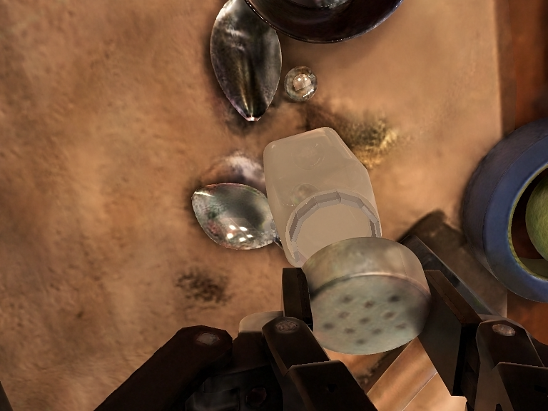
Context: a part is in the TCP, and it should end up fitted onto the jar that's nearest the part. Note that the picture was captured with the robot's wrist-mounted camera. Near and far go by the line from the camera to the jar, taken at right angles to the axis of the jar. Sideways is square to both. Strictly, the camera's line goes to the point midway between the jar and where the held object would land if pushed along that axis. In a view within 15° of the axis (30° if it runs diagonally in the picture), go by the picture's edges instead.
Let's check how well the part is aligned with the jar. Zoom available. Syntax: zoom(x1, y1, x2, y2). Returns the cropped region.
zoom(190, 151, 450, 411)
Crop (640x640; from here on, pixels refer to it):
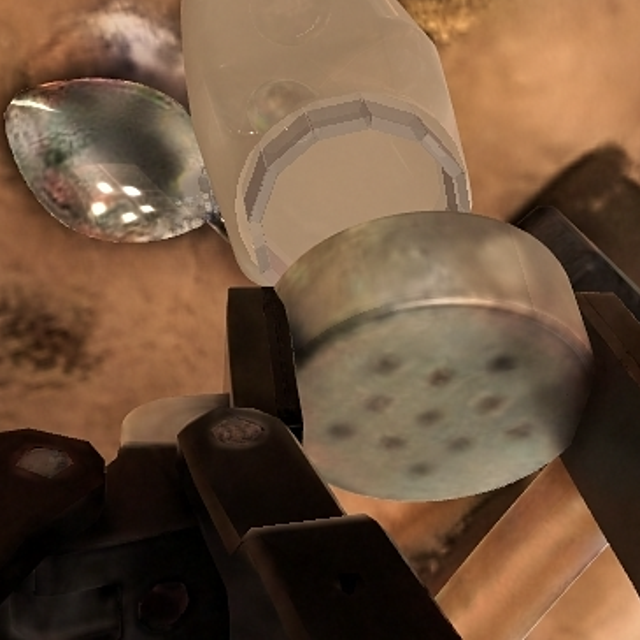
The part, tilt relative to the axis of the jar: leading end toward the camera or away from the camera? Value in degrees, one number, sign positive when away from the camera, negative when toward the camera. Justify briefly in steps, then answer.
If it were straight, the part would be seen about 31° from end-on
It's seen about 48° from end-on
Its tail end leans 48 - 31 = 17° away from the camera, so its leading end points toward the camera
Final answer: -17
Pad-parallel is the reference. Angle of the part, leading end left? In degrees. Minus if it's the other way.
0
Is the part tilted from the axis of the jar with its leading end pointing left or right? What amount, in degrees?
right, 10°
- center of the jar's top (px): (361, 223)
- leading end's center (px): (414, 317)
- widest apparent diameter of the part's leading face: 311 px
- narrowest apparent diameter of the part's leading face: 205 px
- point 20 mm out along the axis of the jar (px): (385, 281)
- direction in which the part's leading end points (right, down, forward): [-0.01, -0.63, 0.78]
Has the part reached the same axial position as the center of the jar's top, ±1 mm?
no
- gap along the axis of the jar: 31.6 mm
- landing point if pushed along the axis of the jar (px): (371, 219)
